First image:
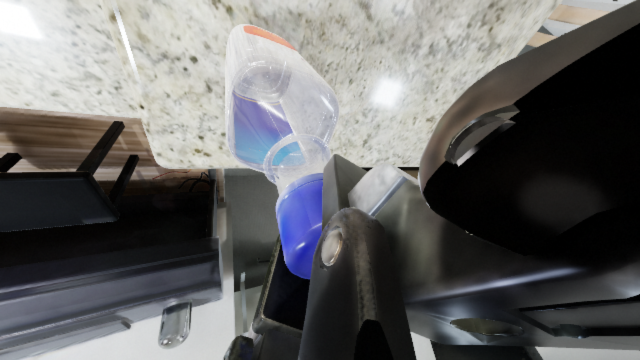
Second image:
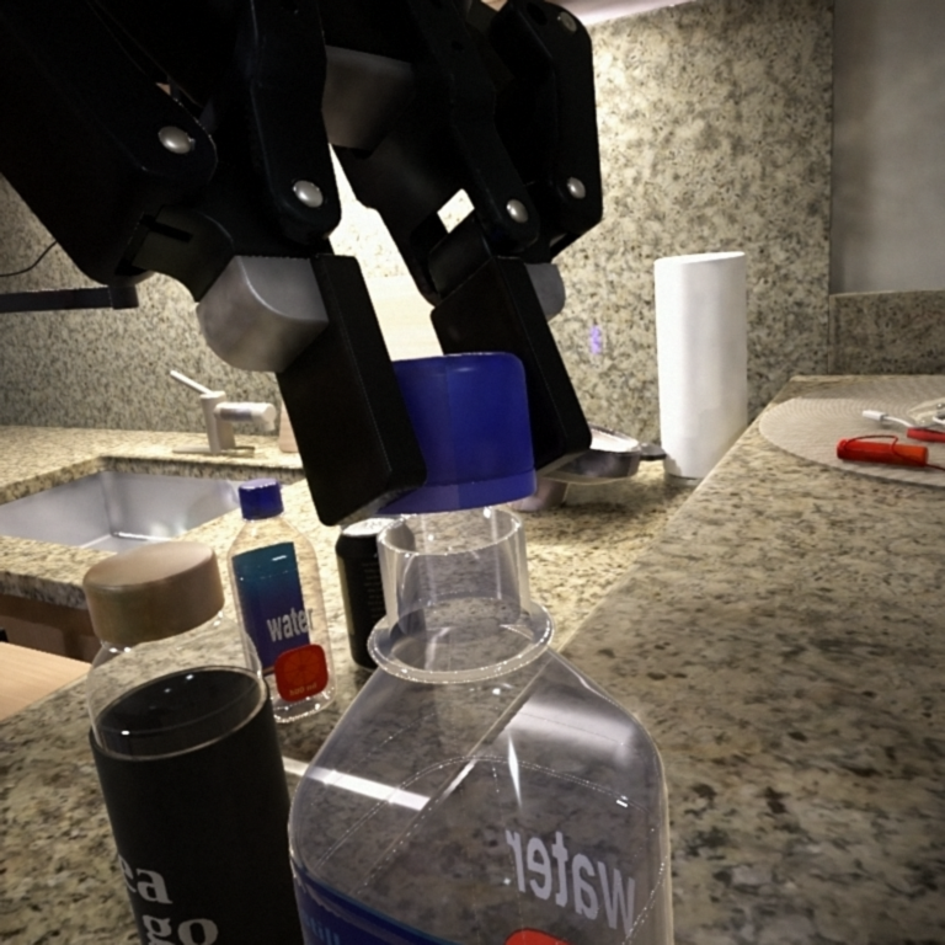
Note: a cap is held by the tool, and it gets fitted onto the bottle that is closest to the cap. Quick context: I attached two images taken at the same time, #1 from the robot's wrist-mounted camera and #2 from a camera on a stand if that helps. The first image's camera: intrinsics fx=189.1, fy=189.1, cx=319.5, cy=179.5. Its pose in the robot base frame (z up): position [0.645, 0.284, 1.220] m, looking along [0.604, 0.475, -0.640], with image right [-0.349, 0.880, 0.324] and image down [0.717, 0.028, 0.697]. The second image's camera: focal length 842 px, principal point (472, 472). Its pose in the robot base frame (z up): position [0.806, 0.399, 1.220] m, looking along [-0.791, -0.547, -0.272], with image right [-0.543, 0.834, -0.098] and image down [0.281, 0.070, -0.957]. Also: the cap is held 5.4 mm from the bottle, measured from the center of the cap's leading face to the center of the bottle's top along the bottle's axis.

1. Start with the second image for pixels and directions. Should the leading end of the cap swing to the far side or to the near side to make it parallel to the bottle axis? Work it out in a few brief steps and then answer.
If it were straight, the cap would be seen about 73° from end-on
It's seen about 83° from end-on
Its tail end leans 83 - 73 = 10° to the far side, so its leading end points to the near side
=> Far side
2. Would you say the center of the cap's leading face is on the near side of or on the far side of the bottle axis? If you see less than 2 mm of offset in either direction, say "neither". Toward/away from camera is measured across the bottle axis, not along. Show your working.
The second image: leading end at (445, 499), bottle at (450, 529)
The first image: leading end at (314, 204), bottle at (310, 193)
Let g be the gap along the axis, d the offset away from the second image's camera, and s the offset to the right in the second image
s ≈ -0.2 mm
In the second image it looks 5.0 mm out along the axis: 0.94 g + 0.33 d = 5.0
In the first image it looks 4.5 mm out along the axis: 0.8 g - 0.6 d - 0.04 s = 4.5
Solving: g = 5.4 mm, d = -0.3 mm
=> neither
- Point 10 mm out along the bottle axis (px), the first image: (318, 213)
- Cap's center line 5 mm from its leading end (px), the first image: (318, 213)
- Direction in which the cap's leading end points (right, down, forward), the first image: [-0.29, -0.58, 0.76]
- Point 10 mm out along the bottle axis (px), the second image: (444, 472)
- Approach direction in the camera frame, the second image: [0.10, 0.96, 0.27]
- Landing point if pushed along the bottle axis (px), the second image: (449, 529)
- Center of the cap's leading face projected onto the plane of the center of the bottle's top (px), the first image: (310, 194)
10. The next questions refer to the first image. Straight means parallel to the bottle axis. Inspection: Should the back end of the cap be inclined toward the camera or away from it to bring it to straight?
The back end should be inclined 10° away from the camera.
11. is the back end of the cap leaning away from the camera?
no
